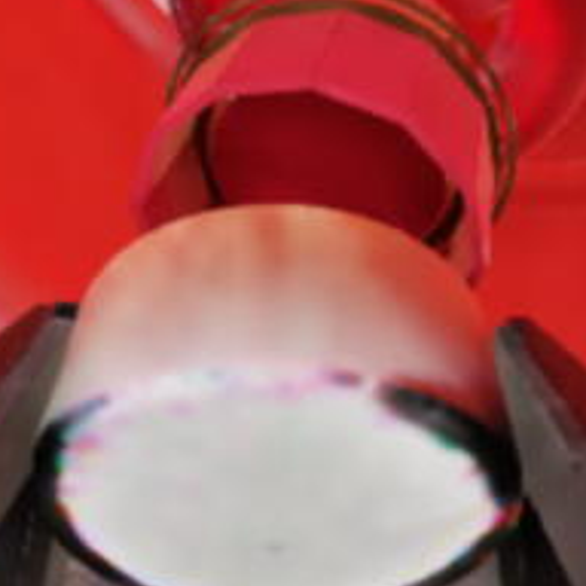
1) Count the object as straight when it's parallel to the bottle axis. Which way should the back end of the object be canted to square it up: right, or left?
It should be canted left.
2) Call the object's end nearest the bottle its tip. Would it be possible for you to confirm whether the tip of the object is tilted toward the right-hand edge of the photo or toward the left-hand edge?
It is tilted toward the left-hand edge.
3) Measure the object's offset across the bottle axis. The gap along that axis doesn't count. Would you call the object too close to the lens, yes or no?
No
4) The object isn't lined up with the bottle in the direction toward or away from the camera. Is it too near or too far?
Too far
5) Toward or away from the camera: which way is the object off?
Away from the camera
